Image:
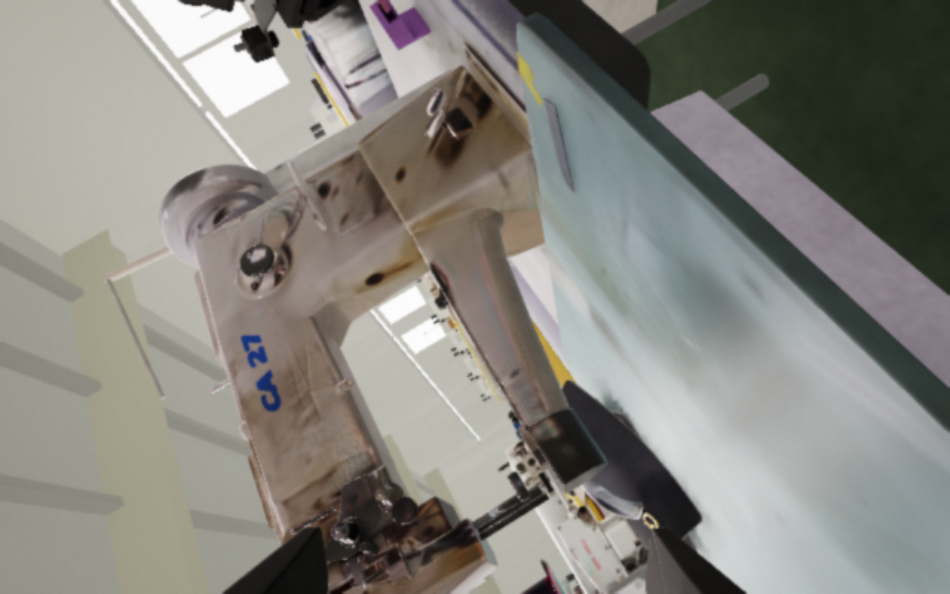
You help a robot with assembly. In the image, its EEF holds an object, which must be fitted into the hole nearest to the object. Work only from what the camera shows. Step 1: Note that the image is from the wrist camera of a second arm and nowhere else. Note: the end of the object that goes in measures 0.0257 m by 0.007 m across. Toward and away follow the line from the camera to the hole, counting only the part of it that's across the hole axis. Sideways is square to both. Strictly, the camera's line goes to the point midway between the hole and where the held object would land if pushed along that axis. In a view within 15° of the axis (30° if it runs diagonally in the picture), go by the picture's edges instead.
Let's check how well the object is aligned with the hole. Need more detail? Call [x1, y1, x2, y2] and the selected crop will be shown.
[310, 0, 460, 150]
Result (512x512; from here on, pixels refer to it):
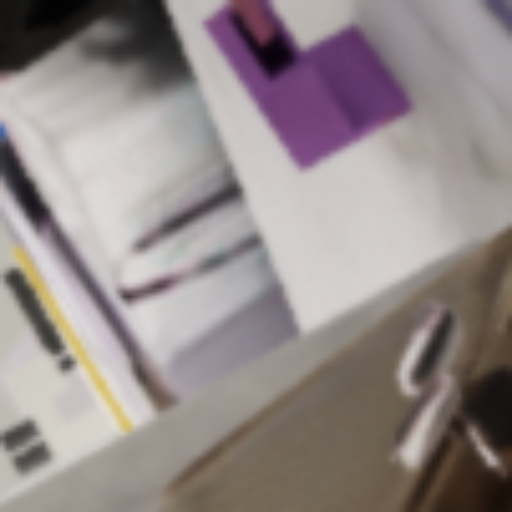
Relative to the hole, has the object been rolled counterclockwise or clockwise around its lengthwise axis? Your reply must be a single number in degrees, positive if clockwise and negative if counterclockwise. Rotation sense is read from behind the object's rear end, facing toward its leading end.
2
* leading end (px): [260, 25]
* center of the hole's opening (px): [262, 37]
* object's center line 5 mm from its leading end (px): [253, 15]
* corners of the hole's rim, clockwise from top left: [232, 19], [255, 1], [292, 56], [268, 74]
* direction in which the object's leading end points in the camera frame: [0.29, 0.19, 0.94]
